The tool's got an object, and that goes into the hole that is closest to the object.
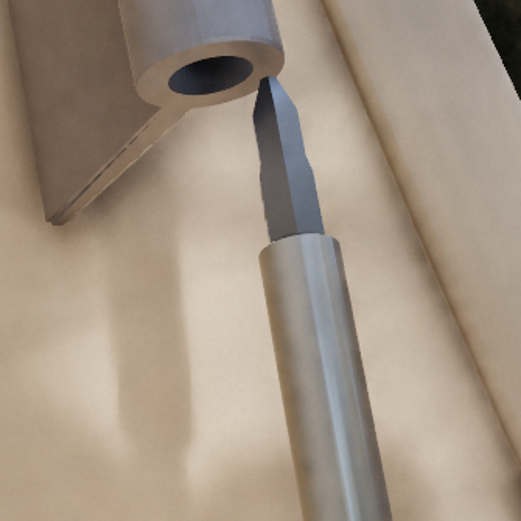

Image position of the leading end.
[268, 80]

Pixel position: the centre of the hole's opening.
[210, 76]

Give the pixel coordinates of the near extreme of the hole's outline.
[206, 58]

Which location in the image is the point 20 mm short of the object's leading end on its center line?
[296, 238]

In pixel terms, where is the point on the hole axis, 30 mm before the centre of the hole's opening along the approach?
[264, 325]

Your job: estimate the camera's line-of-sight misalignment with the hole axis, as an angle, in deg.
66

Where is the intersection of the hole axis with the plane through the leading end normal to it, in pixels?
[213, 90]

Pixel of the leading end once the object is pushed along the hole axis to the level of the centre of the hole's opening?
[264, 66]

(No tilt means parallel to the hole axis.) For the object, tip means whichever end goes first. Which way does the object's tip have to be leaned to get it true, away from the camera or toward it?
Toward

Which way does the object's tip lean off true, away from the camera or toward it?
Away

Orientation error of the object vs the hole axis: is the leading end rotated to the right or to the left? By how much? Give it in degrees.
2° right

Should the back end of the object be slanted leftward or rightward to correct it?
It should be slanted rightward.

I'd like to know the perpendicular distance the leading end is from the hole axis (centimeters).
0.63
